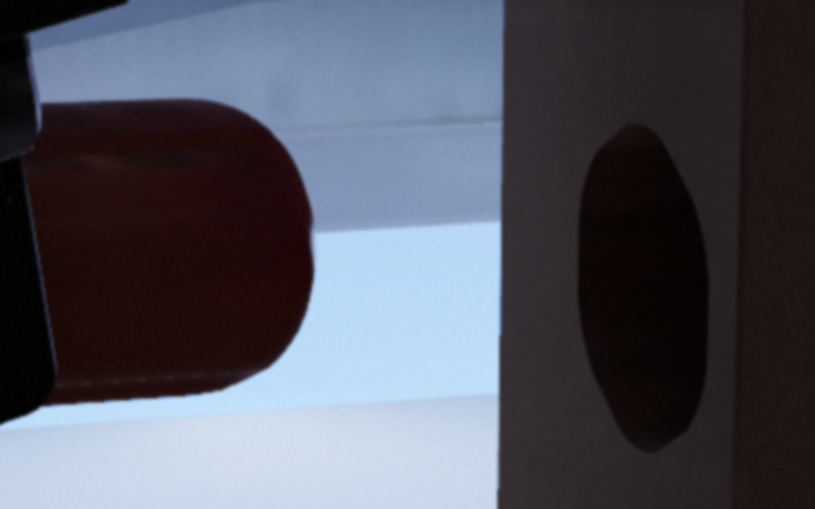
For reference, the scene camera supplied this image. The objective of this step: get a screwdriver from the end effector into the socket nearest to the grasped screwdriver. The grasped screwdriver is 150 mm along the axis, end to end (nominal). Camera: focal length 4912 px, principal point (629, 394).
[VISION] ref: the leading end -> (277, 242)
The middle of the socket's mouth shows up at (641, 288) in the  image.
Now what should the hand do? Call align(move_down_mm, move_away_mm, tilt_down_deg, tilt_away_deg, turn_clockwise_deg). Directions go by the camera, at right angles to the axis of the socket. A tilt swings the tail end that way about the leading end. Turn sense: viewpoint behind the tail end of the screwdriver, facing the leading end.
align(7.6, 1.2, 1, 12, 0)
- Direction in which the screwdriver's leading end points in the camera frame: [0.82, -0.07, 0.57]
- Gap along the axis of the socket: 39 mm
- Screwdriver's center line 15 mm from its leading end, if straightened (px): (132, 253)
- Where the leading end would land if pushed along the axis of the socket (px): (639, 214)
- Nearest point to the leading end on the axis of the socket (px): (279, 318)
